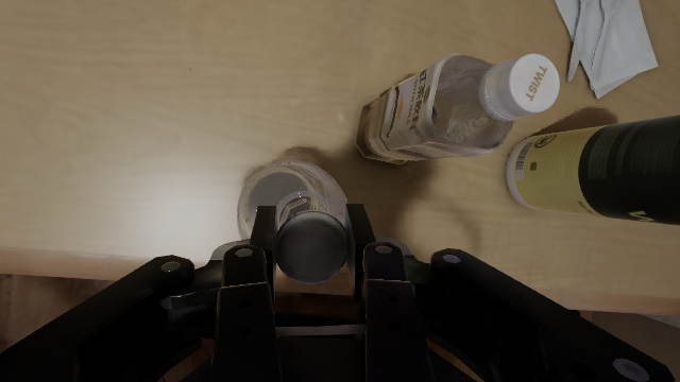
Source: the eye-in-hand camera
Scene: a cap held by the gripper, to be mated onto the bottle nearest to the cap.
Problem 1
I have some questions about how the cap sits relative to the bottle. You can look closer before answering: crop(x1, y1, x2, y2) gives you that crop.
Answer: crop(220, 160, 380, 320)
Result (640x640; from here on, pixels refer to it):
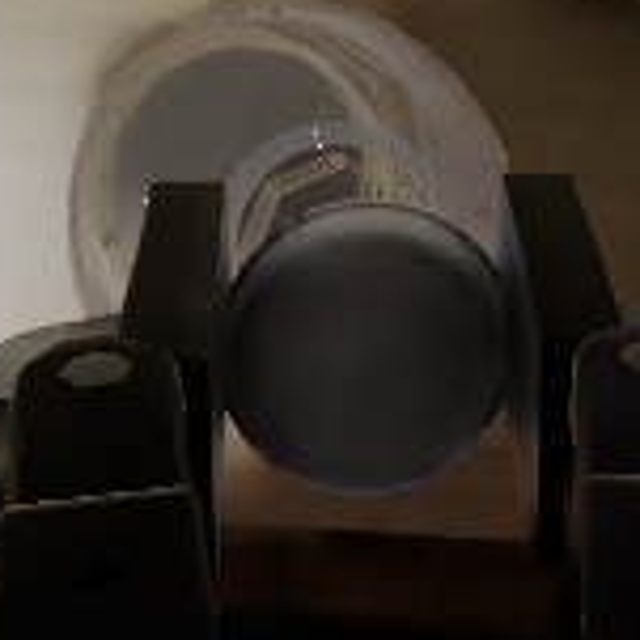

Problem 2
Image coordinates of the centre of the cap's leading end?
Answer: (367, 340)

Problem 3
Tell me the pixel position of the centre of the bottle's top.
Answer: (344, 257)

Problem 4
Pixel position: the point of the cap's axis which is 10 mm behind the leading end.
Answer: (371, 355)

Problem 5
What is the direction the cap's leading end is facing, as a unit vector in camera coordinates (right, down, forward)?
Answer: [-0.10, 0.00, 0.99]

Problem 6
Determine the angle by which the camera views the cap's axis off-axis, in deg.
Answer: 8°

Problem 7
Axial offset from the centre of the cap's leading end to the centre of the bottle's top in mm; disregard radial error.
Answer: Can't tell exactly from nearly end-on: roughly 24 to 44 mm. A side view would settle it.

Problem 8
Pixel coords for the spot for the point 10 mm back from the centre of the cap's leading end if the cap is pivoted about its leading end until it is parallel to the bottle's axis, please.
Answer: (385, 357)

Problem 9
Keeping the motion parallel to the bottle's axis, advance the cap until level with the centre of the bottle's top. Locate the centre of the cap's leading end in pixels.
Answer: (324, 297)

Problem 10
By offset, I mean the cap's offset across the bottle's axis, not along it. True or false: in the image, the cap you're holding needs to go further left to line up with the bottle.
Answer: False

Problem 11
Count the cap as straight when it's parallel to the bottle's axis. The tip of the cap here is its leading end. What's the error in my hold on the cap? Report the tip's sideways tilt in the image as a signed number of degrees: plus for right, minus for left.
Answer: 8°

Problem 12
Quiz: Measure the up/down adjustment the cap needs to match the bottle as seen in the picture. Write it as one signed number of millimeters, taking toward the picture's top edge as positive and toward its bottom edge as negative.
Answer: +4.7 mm

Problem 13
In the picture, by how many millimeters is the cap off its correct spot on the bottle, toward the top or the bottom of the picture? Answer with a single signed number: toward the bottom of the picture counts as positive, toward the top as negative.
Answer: +4.7 mm
